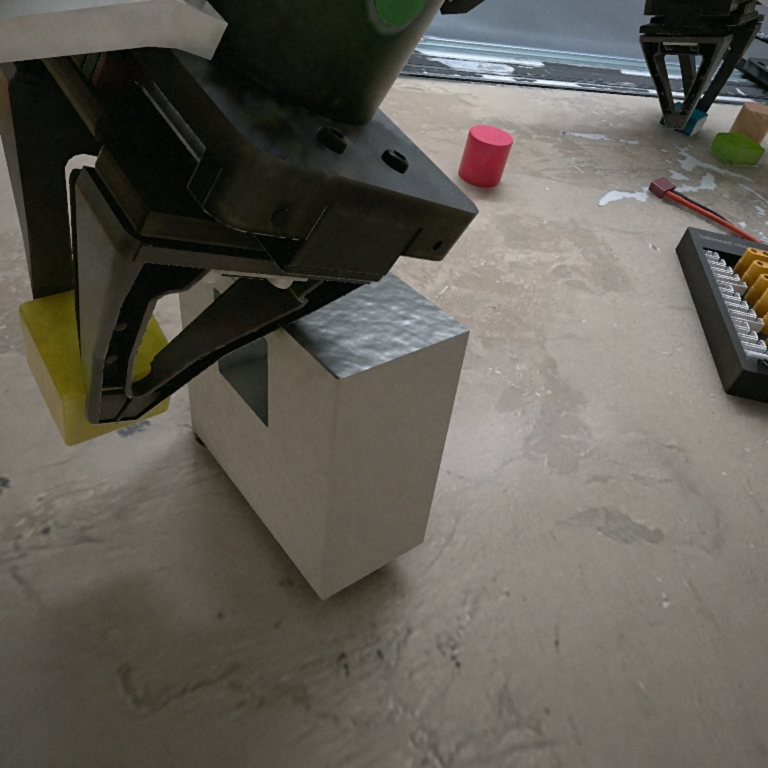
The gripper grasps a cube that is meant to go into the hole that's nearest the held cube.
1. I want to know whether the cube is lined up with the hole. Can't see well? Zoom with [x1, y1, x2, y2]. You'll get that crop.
[0, 160, 350, 510]
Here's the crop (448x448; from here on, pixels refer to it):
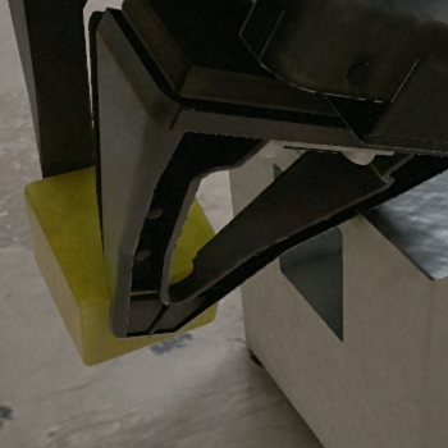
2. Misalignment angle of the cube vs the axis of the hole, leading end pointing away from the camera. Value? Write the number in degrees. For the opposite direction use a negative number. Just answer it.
1
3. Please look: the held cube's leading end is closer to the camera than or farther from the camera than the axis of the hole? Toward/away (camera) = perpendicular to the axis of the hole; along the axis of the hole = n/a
farther
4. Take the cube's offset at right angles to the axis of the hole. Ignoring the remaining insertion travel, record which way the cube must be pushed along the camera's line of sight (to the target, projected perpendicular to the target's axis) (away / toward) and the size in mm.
Toward, 10 mm
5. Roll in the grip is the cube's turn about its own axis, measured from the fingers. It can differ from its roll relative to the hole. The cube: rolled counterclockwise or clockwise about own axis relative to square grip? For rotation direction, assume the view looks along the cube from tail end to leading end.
clockwise
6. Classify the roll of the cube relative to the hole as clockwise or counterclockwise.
clockwise
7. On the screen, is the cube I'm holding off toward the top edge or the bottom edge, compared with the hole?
top
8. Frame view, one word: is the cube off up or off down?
up
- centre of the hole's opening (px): (308, 252)
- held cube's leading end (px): (194, 237)
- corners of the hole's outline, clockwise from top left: (272, 160), (342, 231), (343, 343), (279, 270)
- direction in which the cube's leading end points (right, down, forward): [0.78, -0.33, 0.53]
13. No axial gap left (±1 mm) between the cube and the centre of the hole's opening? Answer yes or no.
no
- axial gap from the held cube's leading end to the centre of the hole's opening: 20 mm
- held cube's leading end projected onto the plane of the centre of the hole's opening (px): (278, 213)
